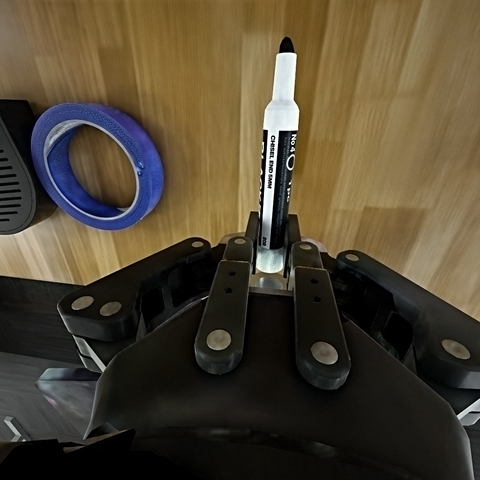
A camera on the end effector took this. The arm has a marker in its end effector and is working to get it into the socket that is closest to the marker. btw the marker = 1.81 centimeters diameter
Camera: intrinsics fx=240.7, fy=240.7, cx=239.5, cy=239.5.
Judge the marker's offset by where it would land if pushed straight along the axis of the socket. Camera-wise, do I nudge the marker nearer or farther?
farther

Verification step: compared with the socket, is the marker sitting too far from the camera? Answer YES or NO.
NO

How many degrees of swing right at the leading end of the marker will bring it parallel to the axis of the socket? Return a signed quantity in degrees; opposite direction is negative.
1

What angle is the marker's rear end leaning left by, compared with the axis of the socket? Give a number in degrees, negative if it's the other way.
-1

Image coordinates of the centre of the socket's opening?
(268, 285)

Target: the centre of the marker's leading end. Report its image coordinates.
(269, 265)

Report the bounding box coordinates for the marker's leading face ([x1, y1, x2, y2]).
[255, 257, 283, 273]

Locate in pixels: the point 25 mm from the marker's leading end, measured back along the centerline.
(271, 230)

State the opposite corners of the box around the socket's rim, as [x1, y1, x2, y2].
[255, 276, 282, 294]

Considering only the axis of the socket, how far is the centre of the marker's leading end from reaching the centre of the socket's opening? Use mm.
22 mm

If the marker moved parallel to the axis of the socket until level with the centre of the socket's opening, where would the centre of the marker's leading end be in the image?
(267, 291)

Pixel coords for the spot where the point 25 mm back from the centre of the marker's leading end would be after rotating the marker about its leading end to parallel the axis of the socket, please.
(271, 230)

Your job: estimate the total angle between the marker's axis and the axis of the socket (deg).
1
